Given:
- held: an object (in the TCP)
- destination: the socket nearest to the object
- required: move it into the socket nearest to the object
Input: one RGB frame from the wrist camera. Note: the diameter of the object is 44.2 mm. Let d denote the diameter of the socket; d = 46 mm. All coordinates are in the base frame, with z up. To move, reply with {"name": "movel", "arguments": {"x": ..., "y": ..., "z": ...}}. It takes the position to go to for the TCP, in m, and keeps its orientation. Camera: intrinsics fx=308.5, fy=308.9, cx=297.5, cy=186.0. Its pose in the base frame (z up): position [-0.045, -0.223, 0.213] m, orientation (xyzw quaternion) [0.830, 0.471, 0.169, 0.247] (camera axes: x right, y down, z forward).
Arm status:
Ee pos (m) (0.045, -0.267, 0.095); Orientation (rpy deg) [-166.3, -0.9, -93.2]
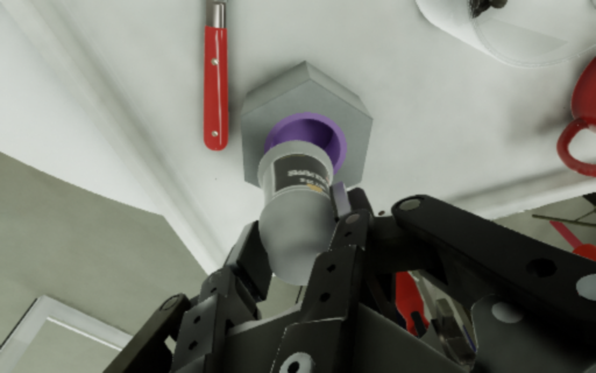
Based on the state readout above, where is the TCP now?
(0.045, -0.267, 0.095)

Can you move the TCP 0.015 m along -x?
{"name": "movel", "arguments": {"x": 0.030, "y": -0.267, "z": 0.095}}

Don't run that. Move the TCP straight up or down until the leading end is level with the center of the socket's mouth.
{"name": "movel", "arguments": {"x": 0.045, "y": -0.267, "z": 0.071}}
